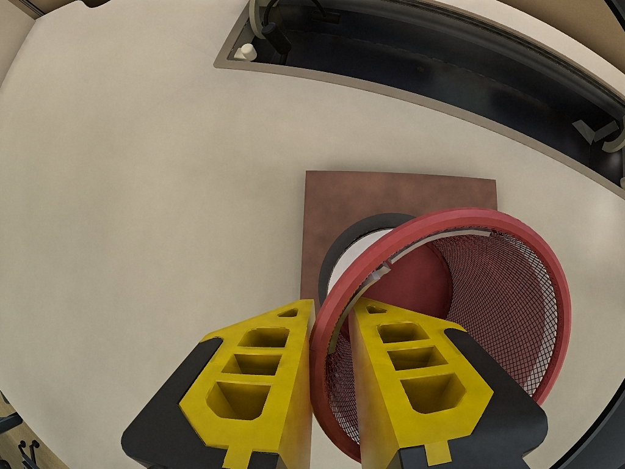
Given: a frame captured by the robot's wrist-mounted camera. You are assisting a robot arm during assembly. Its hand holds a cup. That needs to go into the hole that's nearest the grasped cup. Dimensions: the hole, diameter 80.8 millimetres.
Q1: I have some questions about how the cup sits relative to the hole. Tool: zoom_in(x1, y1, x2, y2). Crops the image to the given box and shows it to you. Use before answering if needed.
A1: zoom_in(270, 200, 480, 410)
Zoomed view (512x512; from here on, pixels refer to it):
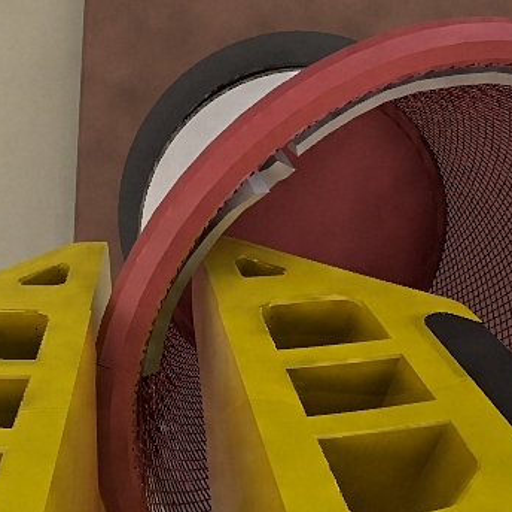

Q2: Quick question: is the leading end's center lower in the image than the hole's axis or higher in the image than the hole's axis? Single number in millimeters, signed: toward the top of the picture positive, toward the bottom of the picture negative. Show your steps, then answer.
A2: Leading end at [299, 231], hole at [299, 213]
Gap along the axis ≈ 14.8 mm
Pushed straight in, it lands at [292, 224]
Its miss has a component of 10.6 px toward the bottom of the picture
Scale that way ≈ 3.72 px/mm
Offset = 10.6 / 3.72 = 2.8 mm
So: -2.8

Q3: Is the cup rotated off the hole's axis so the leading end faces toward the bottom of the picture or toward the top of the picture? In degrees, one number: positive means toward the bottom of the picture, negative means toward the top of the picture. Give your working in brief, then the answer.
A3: Leading end at [299, 231]
30 mm back along its center line: [331, 263]
If it were straight, that would be at [319, 249]
The difference has a component of 14.4 px toward the bottom of the picture
At about 4.77 px/mm, that's 14.4 / 4.77 = 3.0 mm
Its back end leans asin(3.0 / 30) = 6° that way, so its leading end points toward the top of the picture
So: -6

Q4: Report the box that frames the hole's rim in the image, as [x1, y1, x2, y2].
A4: [149, 62, 441, 358]

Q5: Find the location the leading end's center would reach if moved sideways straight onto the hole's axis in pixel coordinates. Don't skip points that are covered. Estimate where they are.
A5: [307, 219]
